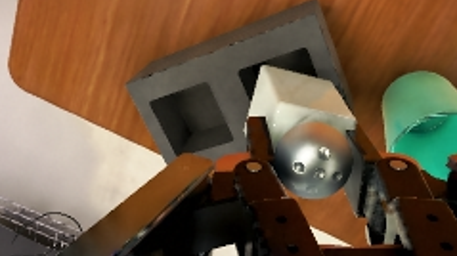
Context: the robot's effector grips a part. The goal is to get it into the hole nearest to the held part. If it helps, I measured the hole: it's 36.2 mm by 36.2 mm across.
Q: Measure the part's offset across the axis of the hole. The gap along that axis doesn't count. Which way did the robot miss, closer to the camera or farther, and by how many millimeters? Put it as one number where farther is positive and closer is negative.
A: +4.9 mm

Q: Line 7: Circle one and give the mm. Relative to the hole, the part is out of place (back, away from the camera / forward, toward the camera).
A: Back, away from the camera, 4.9 mm

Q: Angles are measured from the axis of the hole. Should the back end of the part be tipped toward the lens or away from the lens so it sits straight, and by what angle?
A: Away from the lens, 11°

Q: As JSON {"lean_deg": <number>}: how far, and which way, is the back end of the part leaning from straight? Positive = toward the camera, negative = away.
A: {"lean_deg": 11}

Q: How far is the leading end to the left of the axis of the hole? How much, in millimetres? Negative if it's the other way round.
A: -3.2

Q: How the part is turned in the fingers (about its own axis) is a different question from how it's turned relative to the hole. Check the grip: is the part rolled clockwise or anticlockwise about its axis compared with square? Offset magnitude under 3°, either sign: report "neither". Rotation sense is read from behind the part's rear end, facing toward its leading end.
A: clockwise

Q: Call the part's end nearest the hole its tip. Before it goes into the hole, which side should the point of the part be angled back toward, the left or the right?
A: It should be angled back toward the right.

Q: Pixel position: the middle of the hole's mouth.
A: (283, 91)

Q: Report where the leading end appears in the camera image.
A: (287, 107)

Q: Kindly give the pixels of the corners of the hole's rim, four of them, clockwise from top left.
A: (236, 70), (306, 46), (331, 112), (263, 132)

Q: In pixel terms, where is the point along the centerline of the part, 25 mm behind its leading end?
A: (294, 122)

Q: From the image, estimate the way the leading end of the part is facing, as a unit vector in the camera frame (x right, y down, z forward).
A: [0.02, -0.24, 0.97]

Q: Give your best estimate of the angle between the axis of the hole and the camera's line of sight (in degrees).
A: 22

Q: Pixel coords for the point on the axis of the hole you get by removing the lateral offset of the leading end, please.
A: (282, 96)

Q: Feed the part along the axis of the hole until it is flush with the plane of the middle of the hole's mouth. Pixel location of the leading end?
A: (288, 101)
